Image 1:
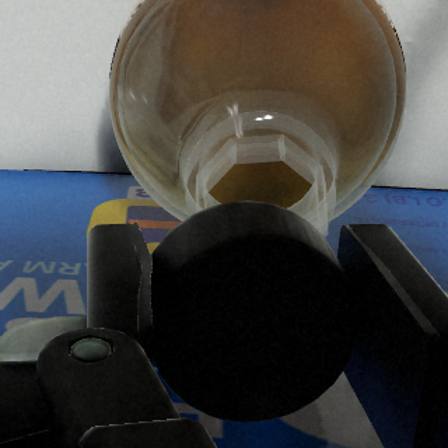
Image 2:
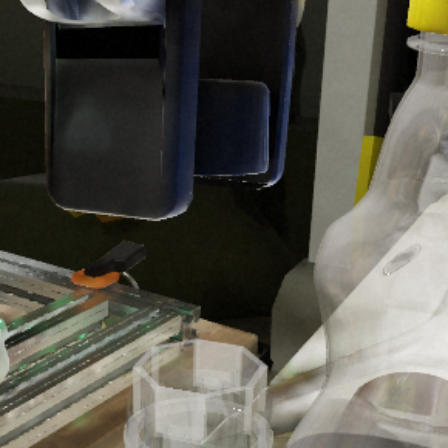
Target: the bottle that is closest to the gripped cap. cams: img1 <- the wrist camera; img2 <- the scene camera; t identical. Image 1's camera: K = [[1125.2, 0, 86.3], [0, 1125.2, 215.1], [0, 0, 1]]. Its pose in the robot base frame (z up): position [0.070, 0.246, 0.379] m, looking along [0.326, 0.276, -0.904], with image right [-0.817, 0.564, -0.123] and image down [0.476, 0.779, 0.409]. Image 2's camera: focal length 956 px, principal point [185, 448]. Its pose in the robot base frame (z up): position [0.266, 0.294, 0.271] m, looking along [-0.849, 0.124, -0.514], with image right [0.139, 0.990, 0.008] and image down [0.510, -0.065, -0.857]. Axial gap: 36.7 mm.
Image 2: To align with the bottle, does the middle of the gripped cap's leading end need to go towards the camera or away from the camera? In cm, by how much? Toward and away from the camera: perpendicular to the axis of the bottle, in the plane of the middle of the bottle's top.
away, 0.2 cm

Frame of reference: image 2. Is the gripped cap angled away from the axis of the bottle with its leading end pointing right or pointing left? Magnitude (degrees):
left, 1 degree

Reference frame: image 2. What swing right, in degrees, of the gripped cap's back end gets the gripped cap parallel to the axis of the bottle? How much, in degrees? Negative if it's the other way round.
-1

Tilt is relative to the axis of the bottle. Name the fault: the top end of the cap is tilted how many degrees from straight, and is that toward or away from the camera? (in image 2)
10 degrees away from the camera
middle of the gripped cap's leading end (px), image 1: [239, 294]
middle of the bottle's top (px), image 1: [262, 215]
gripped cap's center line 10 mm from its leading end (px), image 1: [252, 324]
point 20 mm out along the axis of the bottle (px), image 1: [264, 265]
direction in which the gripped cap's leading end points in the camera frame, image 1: [-0.05, -0.36, 0.93]
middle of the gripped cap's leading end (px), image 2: [174, 167]
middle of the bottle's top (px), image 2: [201, 365]
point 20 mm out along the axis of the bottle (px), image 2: [202, 261]
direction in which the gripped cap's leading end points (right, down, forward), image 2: [-0.03, 0.94, 0.35]
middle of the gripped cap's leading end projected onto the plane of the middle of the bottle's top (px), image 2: [174, 371]
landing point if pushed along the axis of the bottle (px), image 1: [239, 197]
